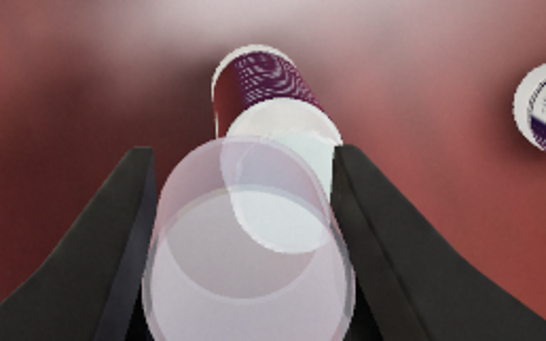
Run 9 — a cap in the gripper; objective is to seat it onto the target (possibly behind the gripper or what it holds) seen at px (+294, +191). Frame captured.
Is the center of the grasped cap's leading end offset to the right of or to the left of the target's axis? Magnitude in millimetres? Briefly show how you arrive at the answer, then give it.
Leading end at (243, 220), target at (294, 191)
Gap along the axis ≈ 26.0 mm
Pushed straight on, it lands at (234, 167)
Its miss has a component of 51.7 px to the left
Scale that way ≈ 5.71 px/mm
Offset = 51.7 / 5.71 = 9.1 mm
Answer: left, 9.1 mm

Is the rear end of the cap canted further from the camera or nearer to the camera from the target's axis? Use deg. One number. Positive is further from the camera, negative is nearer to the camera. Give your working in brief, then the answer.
If it were straight, the cap would be seen about 20° from end-on
It's seen about 19° from end-on
Its rear end leans 20 - 19 = 1° nearer to the camera, so its leading end points further from the camera
Answer: -1

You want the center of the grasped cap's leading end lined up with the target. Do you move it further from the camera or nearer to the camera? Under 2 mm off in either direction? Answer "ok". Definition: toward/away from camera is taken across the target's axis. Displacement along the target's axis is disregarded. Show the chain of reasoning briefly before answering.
Leading end at (243, 220), target at (294, 191)
Gap along the axis ≈ 26.0 mm
Pushed straight on, it lands at (234, 167)
Its miss has a component of 39.7 px nearer to the camera
Scale that way ≈ 5.62 px/mm
Offset = 39.7 / 5.62 = 7.1 mm
Answer: further

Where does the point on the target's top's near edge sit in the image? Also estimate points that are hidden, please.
(277, 130)

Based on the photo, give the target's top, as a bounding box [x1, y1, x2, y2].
[230, 128, 357, 254]

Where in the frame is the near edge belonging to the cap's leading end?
(220, 137)

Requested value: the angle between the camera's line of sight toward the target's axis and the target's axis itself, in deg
19°

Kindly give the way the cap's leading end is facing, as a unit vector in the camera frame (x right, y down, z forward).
[0.00, -0.03, 1.00]

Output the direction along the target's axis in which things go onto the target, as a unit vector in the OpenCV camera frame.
[-0.04, -0.04, 1.00]

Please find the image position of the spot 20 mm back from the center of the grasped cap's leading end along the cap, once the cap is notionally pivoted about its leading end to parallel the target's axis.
(253, 278)
